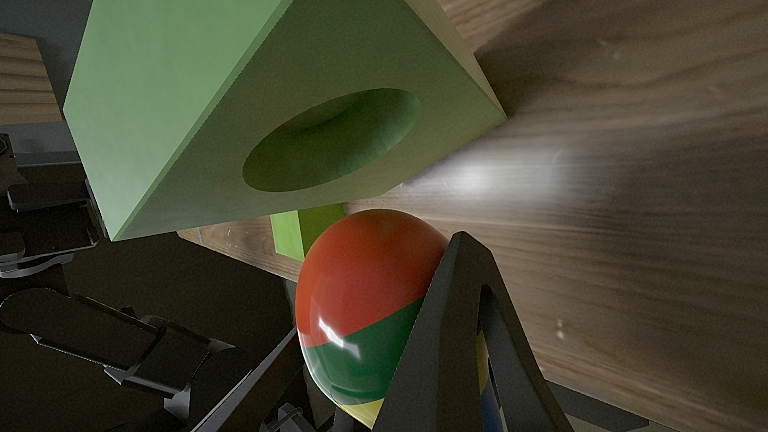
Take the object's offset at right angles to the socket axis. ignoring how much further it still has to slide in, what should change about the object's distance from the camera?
make it closer
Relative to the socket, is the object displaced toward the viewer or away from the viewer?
Away from the viewer
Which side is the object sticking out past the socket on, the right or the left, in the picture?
left
